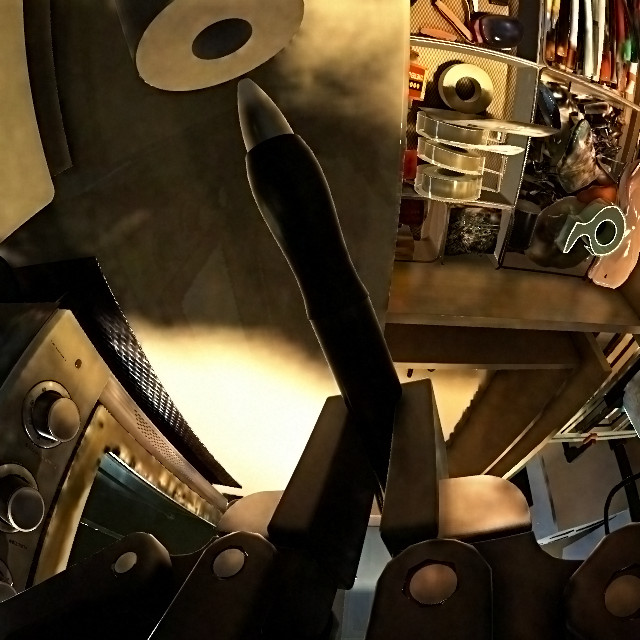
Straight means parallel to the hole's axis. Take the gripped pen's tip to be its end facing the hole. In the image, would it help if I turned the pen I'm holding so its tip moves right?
No

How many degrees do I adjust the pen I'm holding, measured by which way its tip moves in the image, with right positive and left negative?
-2°

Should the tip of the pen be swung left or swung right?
It should be swung left.

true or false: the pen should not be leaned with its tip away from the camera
true

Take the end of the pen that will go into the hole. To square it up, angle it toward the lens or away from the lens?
Toward the lens

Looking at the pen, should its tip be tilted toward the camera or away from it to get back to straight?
toward

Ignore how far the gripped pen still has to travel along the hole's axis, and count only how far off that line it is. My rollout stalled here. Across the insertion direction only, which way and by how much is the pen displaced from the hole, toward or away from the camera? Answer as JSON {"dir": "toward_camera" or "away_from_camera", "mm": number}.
{"dir": "toward_camera", "mm": 2.2}

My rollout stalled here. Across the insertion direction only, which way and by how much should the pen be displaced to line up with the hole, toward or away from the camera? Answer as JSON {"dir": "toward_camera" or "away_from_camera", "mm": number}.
{"dir": "away_from_camera", "mm": 2.2}

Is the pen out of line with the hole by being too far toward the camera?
Yes
